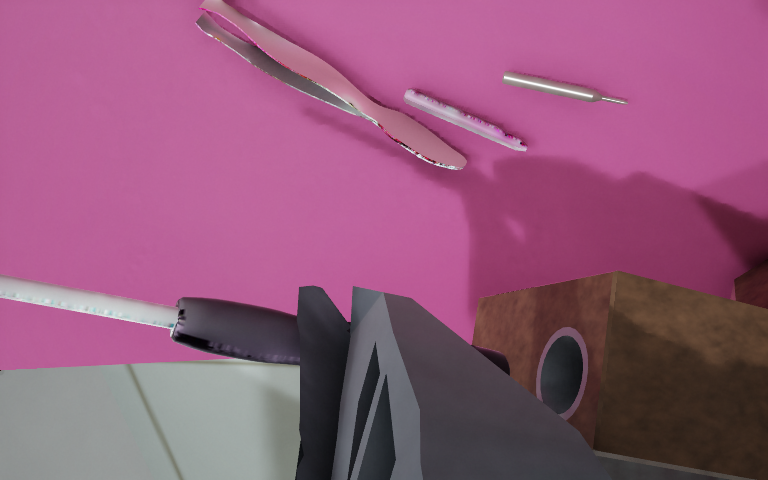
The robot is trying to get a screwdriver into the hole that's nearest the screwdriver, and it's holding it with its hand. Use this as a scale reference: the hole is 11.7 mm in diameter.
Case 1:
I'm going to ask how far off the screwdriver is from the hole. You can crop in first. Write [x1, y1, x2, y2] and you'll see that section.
[430, 270, 640, 480]
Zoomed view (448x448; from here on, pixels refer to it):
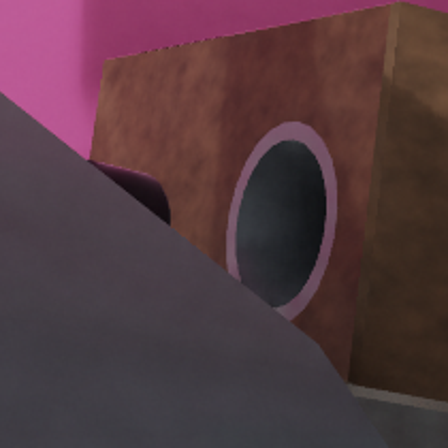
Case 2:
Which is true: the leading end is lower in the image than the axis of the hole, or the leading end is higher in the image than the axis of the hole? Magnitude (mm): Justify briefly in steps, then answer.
Leading end at [145, 226], hole at [279, 223]
Gap along the axis ≈ 10.2 mm
Pushed straight in, it lands at [275, 253]
Its miss has a component of 30.3 px down in the image
Scale that way ≈ 14.51 px/mm
Offset = 30.3 / 14.51 = 2.1 mm
So: 2.1 mm lower
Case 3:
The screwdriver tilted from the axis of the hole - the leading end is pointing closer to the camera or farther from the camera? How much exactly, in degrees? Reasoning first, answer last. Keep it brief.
Leading end at [145, 226]
10 mm back along its center line: [17, 203]
If it were straight, that would be at [10, 199]
The difference has a component of 7.2 px closer to the camera
At about 5.8 px/mm, that's 7.2 / 5.8 = 1.2 mm
Its back end leans asin(1.2 / 10) = 7° that way, so its leading end points farther from the camera
So: 7° farther
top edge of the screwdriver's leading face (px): [153, 174]
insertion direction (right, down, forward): [0.93, 0.23, 0.29]
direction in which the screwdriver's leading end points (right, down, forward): [0.89, 0.22, 0.41]
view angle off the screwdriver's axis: 56°
